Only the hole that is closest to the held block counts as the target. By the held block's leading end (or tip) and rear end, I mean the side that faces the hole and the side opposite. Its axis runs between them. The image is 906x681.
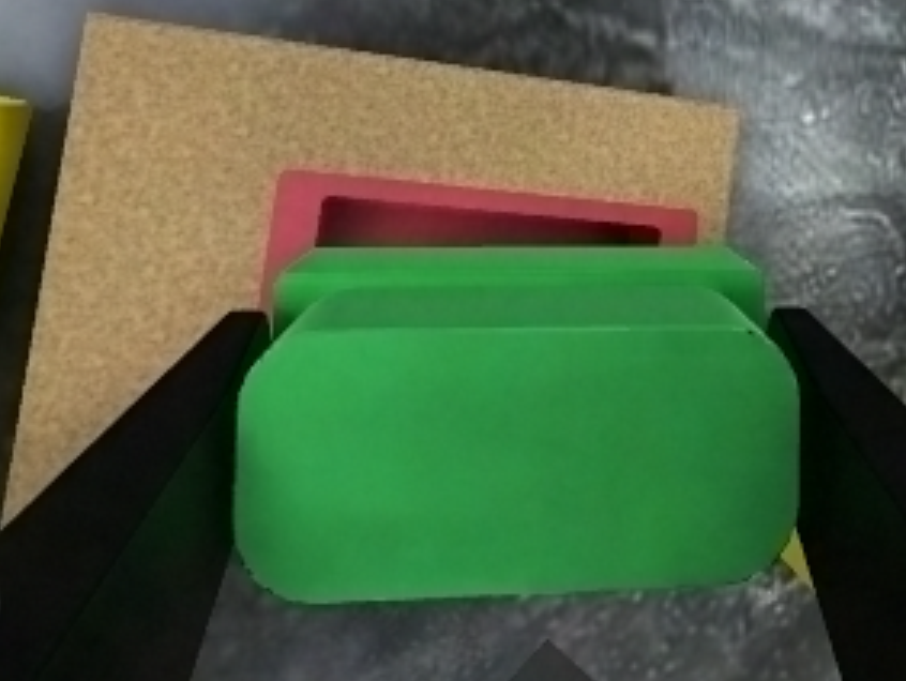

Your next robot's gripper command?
Tilt the held block's rear end 12° to the right, pivoting on its leading end. Roll it 7° clockwise, as seen from its rear end. Shift the held block 1 mm to the right. Then guide it straight in.
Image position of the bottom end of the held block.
[523, 352]
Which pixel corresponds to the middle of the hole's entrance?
[490, 300]
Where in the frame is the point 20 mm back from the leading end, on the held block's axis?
[524, 399]
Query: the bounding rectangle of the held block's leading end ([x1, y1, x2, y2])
[302, 246, 731, 464]
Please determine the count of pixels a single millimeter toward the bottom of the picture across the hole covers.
5.4
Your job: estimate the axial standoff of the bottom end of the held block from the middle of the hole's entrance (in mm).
32
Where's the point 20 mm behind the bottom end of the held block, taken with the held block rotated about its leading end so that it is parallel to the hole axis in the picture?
[557, 400]
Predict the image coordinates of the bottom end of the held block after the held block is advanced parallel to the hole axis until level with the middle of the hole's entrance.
[485, 299]
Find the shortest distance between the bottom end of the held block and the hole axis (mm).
1
